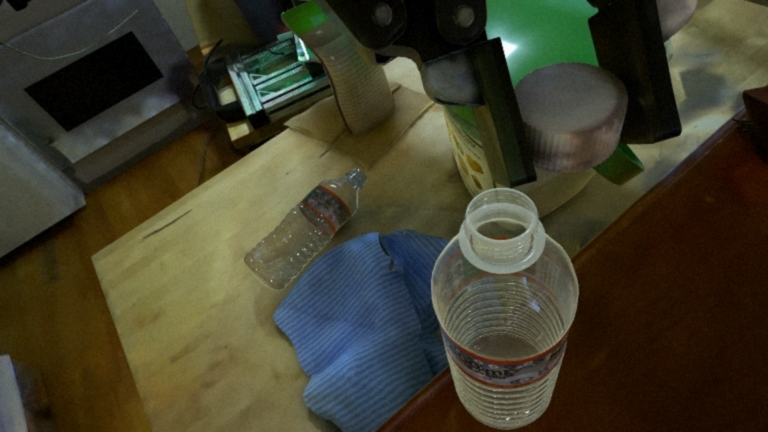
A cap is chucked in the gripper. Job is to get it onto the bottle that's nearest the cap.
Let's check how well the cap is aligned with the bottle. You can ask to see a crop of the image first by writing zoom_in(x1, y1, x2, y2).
zoom_in(400, 0, 730, 330)
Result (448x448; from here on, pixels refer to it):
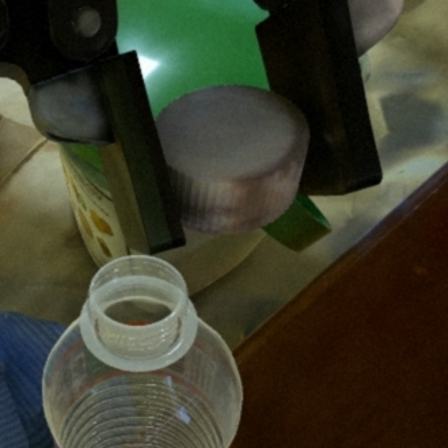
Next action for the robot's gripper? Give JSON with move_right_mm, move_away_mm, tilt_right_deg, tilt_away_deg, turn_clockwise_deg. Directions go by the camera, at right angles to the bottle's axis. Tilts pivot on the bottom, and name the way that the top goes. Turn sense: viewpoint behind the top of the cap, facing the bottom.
{"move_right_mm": -17.1, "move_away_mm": -5.7, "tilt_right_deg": 0, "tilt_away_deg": 1, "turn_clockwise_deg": 0}
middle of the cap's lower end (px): (219, 182)
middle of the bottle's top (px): (137, 291)
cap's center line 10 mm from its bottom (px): (224, 147)
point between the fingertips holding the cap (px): (245, 221)
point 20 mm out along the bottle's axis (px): (136, 241)
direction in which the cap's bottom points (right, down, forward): [0.21, 0.57, 0.79]
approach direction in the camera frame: [0.21, 0.59, 0.78]
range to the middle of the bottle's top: 16.7 cm
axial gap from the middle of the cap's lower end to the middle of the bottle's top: 34.0 mm
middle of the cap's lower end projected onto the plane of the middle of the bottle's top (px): (206, 277)
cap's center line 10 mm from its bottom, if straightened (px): (224, 147)
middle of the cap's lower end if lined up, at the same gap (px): (136, 200)
